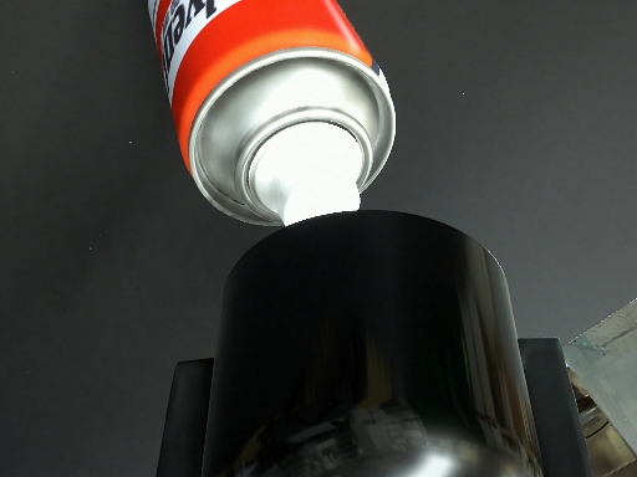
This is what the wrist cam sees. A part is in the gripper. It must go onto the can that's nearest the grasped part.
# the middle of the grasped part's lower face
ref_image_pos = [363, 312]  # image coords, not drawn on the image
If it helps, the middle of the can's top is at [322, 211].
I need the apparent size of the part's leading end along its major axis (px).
288

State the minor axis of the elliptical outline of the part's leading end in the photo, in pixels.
180

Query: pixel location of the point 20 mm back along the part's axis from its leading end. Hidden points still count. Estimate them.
[367, 406]

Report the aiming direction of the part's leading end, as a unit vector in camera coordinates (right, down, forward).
[0.01, -0.72, 0.70]

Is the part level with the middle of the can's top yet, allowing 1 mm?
no

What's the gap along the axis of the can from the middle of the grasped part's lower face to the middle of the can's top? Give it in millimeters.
28.9 mm

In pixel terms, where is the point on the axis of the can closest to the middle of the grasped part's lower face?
[364, 312]

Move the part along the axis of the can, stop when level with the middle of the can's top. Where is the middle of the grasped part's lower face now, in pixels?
[321, 211]

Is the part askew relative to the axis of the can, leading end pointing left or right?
right

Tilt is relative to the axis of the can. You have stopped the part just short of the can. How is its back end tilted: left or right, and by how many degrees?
Left, 16°

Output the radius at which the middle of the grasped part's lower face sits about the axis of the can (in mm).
0.2
